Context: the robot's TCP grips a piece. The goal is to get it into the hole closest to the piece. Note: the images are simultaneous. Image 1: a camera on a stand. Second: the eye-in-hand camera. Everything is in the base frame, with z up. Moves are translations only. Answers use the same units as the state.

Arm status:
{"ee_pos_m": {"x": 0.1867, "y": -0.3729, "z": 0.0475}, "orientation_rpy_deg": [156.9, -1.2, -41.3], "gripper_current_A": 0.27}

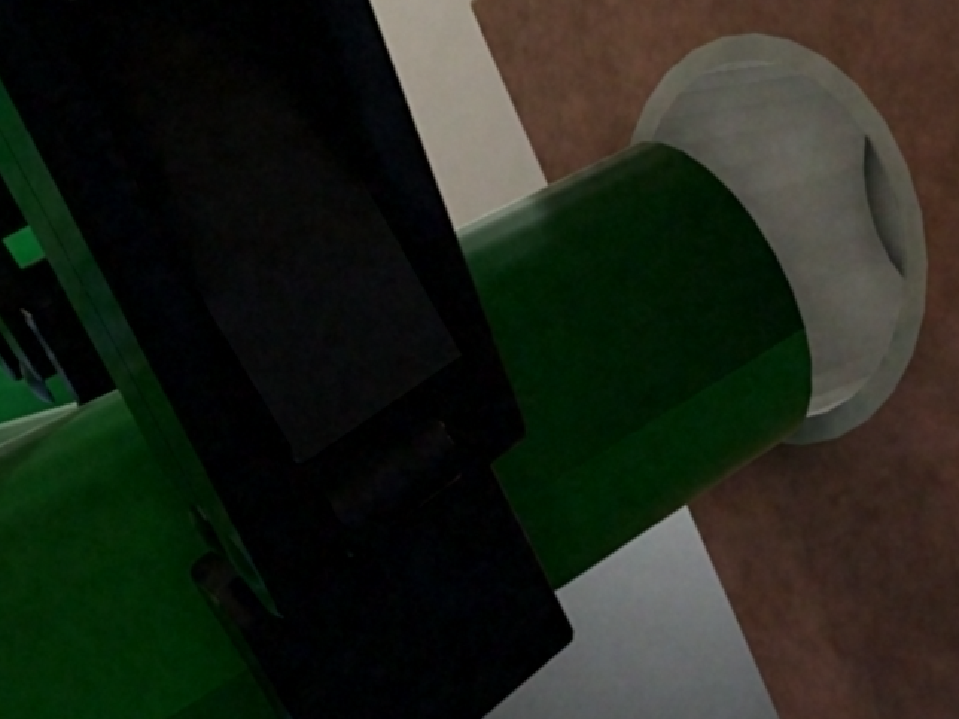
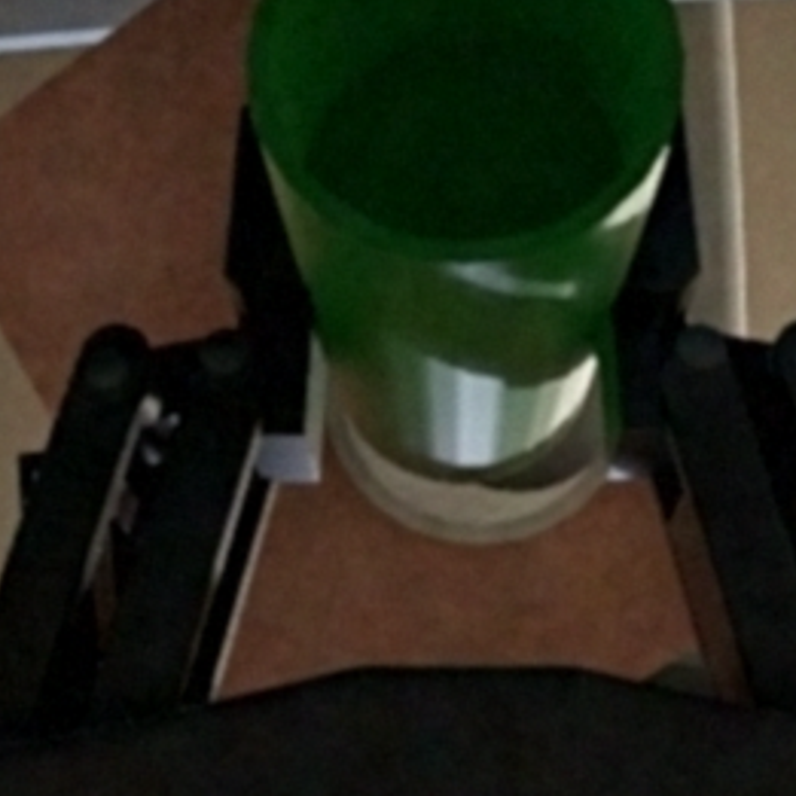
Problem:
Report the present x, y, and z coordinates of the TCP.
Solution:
{"x": 0.1867, "y": -0.3729, "z": 0.0475}

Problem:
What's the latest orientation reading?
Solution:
[156.9, -1.2, -41.3]
